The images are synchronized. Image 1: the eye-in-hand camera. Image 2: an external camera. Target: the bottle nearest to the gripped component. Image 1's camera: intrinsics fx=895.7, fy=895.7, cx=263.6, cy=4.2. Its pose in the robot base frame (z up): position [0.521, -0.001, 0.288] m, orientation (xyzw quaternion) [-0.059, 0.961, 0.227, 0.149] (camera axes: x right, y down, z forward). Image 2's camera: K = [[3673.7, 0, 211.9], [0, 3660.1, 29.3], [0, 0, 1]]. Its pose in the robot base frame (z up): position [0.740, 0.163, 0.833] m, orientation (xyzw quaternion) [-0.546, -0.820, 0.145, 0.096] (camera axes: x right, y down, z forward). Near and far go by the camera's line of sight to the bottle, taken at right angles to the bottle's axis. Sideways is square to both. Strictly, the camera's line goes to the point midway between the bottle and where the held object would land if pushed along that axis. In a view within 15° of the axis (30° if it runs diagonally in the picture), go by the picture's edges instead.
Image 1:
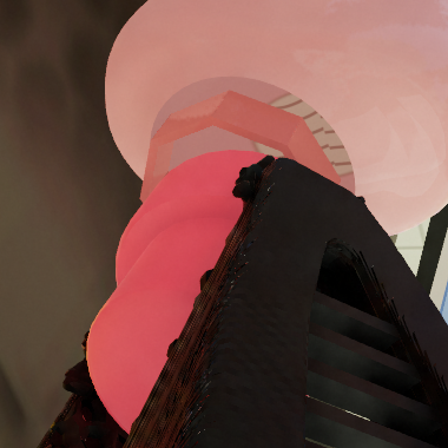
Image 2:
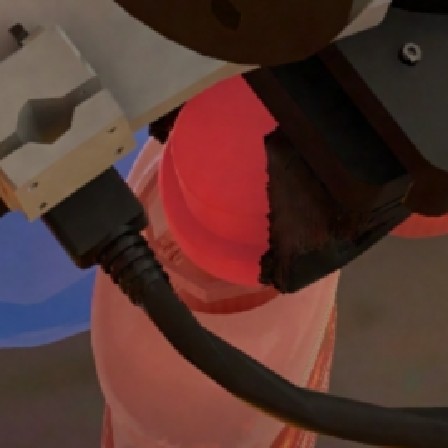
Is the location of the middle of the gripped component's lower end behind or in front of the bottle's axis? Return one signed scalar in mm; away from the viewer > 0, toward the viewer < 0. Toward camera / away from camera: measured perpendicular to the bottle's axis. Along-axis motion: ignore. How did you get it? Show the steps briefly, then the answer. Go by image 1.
Image 1: leading end at (254, 259), bottle at (229, 204)
Image 2: leading end at (261, 192), bottle at (220, 212)
Let g be the gap along the axis, d the offset away from image 1's camera, and s the offset to the right in image 1
s ≈ 7.0 mm
In image 1 it looks 5.1 mm out along the axis: 0.68 g + 0.73 d - 0.03 s = 5.1
In image 2 it looks 3.7 mm out along the axis: 0.29 g - 0.63 d + 0.72 s = 3.7
Solving: g = 3.7 mm, d = 3.8 mm
=> +3.8
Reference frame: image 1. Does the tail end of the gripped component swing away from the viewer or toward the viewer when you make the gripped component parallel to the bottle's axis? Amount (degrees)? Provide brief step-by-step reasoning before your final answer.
If it were straight, the gripped component would be seen about 45° from end-on
It's seen about 40° from end-on
Its tail end leans 45 - 40 = 5° toward the viewer, so its leading end points away from the viewer
=> 5 degrees away
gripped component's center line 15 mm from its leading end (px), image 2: (254, 163)
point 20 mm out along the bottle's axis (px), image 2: (220, 179)
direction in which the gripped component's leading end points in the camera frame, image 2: [0.09, 0.38, 0.92]
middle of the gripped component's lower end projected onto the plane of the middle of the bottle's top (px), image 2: (260, 198)
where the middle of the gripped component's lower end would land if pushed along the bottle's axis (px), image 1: (262, 242)
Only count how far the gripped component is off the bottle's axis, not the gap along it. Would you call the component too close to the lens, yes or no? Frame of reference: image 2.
No
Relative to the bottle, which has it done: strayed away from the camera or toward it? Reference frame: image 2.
away
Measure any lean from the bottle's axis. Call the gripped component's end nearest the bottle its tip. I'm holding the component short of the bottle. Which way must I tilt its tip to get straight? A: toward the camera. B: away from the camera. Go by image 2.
B
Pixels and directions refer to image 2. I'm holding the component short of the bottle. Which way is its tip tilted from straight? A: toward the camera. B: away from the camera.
A
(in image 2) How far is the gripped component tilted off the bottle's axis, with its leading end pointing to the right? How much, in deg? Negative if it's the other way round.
+5
